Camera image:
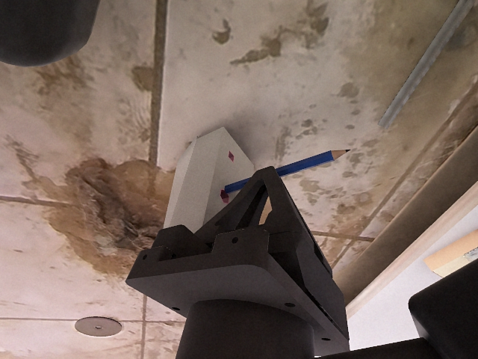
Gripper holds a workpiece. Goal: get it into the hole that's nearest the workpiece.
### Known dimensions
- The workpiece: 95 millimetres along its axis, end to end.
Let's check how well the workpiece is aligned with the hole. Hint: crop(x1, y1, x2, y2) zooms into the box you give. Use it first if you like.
crop(180, 140, 280, 240)
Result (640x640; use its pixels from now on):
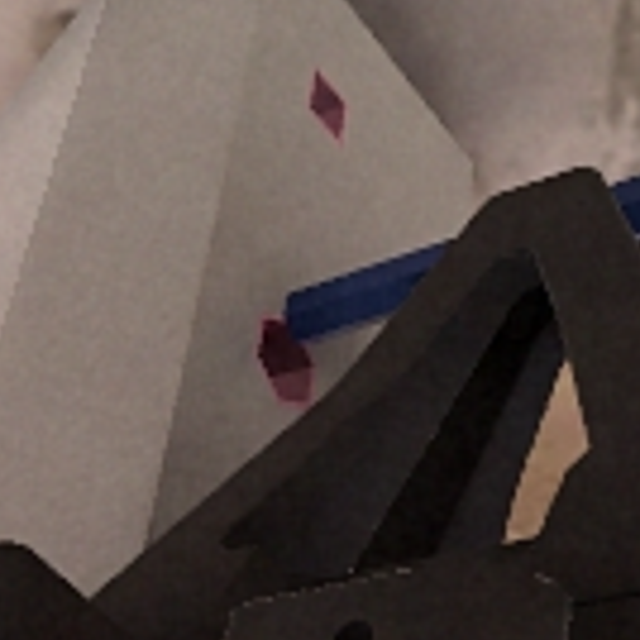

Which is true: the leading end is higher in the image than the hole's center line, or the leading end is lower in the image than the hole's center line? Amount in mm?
Higher, 4.5 mm

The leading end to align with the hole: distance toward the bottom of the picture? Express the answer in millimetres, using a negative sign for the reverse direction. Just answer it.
+4.5

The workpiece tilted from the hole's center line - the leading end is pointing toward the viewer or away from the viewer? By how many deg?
Away, 1 deg
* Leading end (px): (299, 319)
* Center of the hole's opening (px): (286, 360)
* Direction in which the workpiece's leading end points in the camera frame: [-0.84, 0.28, 0.46]
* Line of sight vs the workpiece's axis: 59 deg
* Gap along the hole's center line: 1.8 mm
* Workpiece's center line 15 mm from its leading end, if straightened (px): (400, 286)
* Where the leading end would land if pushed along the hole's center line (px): (287, 323)
